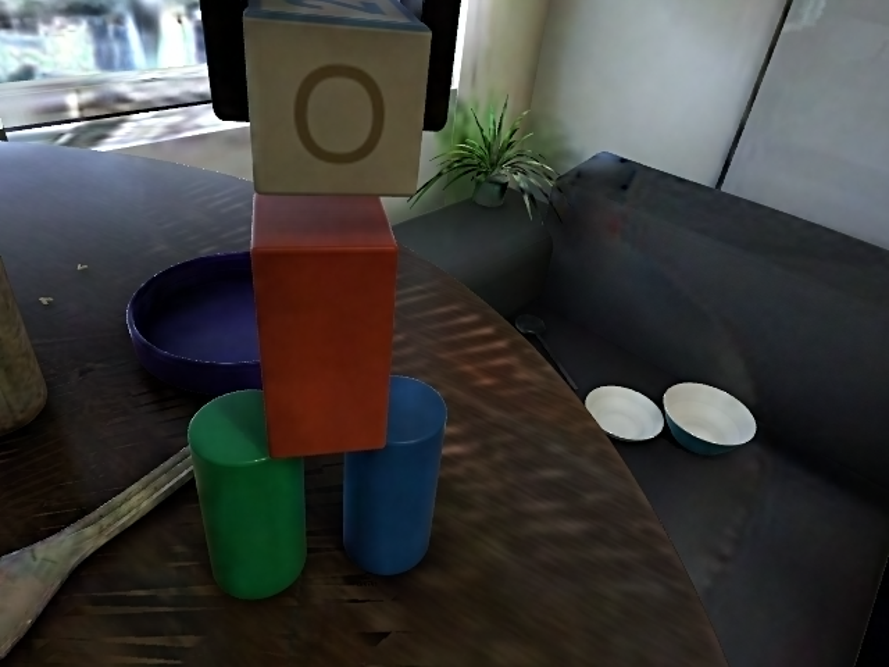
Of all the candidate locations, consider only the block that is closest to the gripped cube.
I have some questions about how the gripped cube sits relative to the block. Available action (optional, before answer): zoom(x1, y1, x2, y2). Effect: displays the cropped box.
zoom(70, 0, 490, 420)
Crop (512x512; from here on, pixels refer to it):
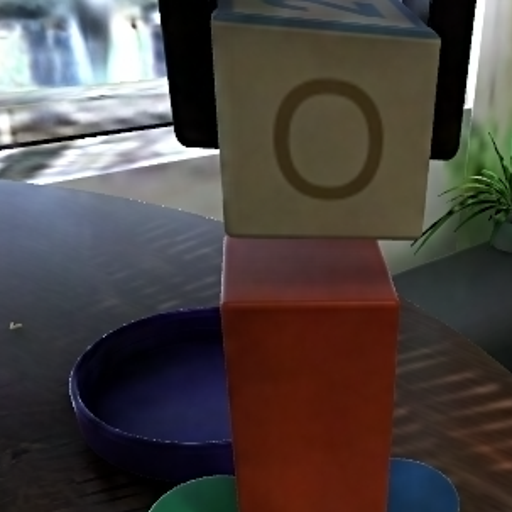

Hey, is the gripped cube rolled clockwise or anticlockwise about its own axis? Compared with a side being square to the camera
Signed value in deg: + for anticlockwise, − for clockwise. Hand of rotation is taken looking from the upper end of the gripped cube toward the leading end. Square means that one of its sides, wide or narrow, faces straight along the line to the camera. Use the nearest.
5

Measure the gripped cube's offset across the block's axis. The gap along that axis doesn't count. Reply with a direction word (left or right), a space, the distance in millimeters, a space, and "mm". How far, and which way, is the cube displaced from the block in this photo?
right 2 mm

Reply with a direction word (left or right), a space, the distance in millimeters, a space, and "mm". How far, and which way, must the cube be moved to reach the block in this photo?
left 2 mm

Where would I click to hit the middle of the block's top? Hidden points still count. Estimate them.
[307, 264]

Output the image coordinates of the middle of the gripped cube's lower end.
[318, 205]

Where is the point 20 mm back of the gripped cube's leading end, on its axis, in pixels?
[319, 81]

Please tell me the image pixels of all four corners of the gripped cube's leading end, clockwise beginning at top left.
[225, 172], [391, 178], [423, 243], [224, 241]

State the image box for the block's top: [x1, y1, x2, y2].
[218, 230, 402, 304]

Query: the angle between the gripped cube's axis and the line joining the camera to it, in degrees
69

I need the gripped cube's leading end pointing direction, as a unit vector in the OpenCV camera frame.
[-0.11, 0.81, 0.57]

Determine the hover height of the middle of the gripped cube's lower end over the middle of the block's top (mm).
11

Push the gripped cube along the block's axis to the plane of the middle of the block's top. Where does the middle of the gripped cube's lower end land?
[318, 266]
